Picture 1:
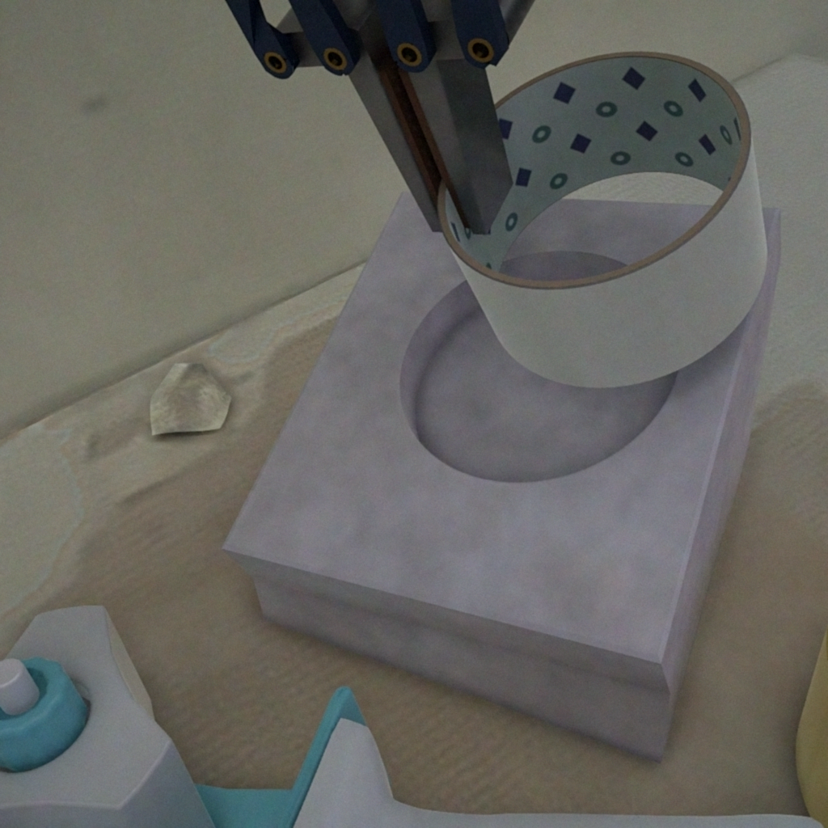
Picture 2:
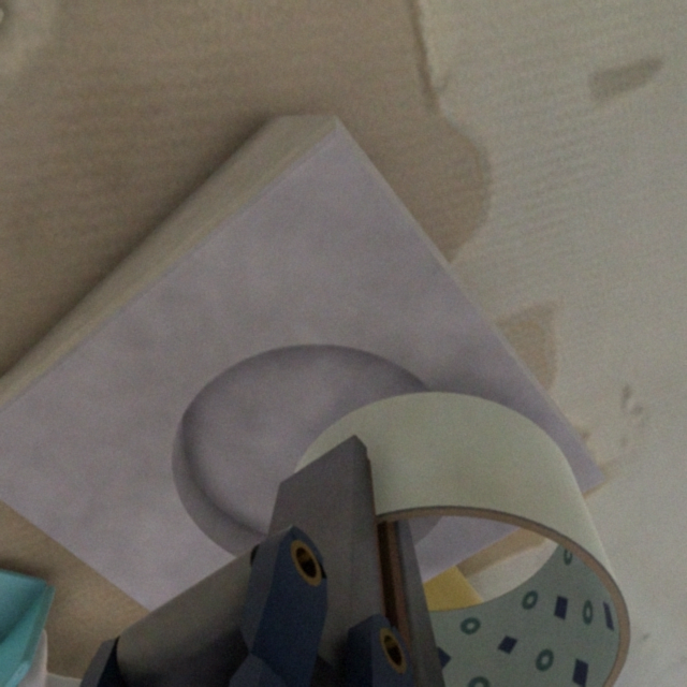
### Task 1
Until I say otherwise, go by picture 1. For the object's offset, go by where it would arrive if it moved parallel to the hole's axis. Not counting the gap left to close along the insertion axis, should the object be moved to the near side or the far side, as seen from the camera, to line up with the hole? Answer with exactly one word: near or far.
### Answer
near

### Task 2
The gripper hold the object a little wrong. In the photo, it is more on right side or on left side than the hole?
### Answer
Right side

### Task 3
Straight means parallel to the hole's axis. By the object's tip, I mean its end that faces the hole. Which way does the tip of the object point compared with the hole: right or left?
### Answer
Right

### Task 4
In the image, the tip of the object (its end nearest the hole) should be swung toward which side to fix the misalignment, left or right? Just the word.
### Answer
left

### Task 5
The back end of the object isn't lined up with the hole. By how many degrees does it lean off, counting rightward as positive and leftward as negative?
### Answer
-4°
